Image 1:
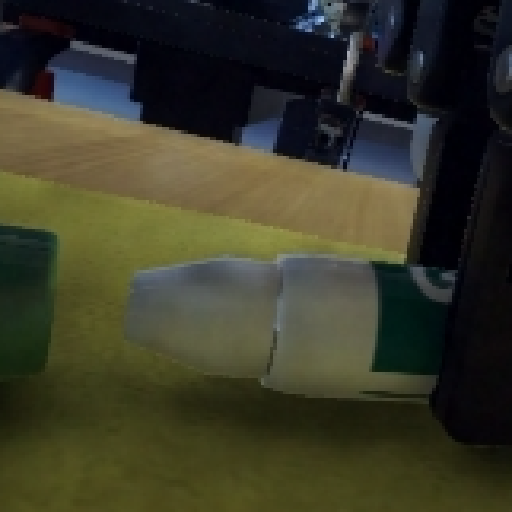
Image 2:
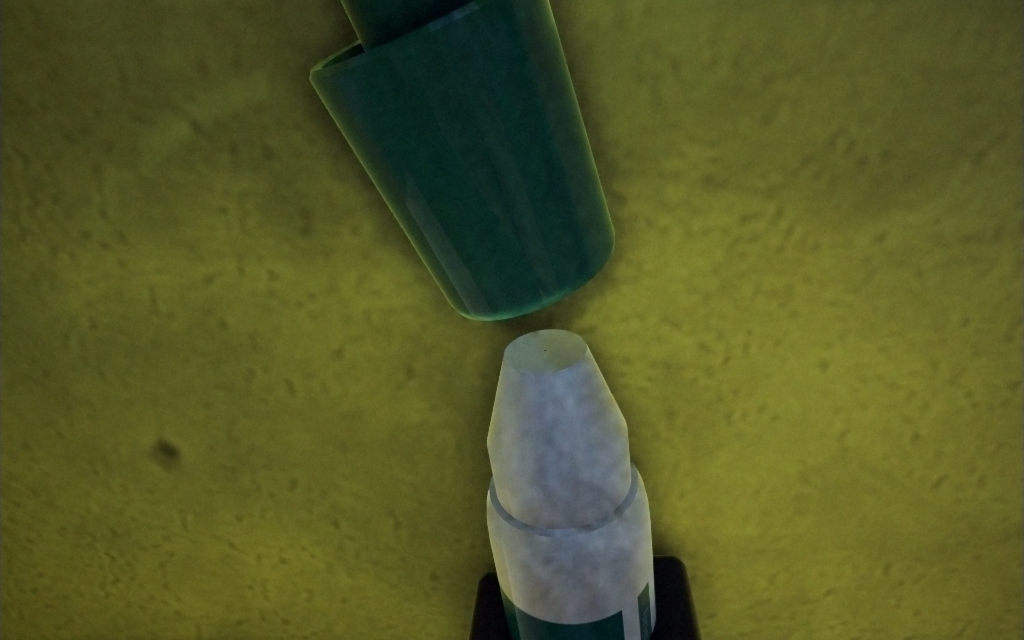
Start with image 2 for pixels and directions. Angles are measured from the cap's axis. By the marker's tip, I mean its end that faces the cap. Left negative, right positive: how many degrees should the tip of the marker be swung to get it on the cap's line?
-15°

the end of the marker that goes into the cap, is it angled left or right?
right

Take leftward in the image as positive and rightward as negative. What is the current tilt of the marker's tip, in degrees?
-15°

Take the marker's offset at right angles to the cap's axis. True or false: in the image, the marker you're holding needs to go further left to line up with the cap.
False

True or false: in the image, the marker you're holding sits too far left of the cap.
True
